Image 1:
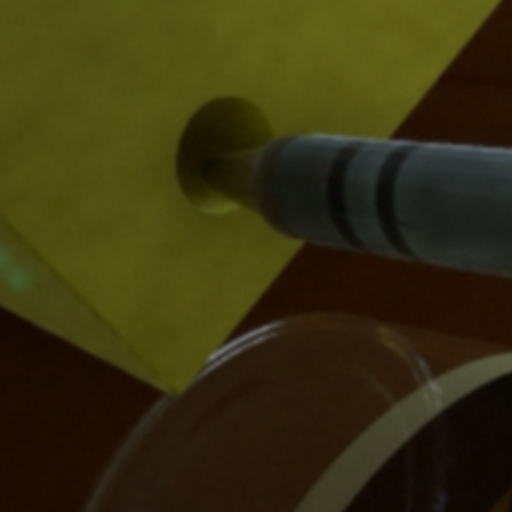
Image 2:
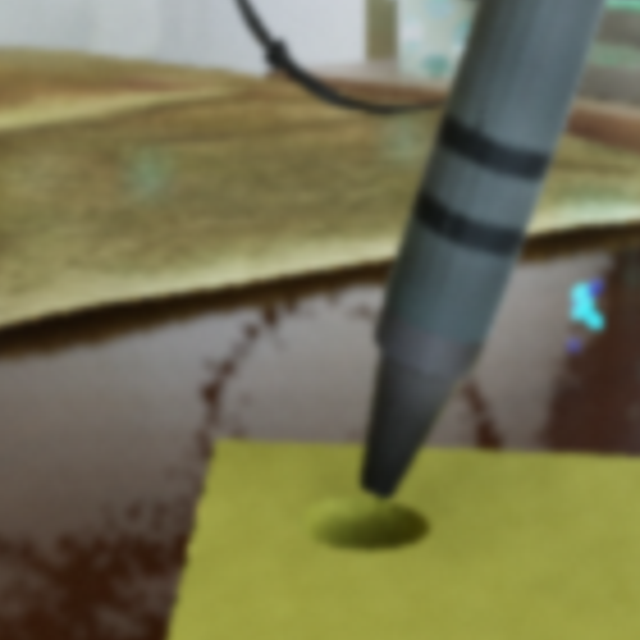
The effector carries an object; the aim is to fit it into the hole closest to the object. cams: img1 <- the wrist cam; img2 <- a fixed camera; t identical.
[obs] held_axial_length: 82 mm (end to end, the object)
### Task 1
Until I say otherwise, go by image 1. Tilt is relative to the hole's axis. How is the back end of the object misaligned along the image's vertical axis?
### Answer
Tilted up
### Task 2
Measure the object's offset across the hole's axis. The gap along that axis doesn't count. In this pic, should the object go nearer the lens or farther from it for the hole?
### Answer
Farther
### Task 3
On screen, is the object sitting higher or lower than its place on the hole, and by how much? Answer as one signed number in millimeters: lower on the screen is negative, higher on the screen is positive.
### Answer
-1.8 mm
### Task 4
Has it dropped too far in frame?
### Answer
Yes
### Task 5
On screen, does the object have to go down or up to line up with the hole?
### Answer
Up
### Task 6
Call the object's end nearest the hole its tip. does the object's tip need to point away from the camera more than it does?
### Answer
no
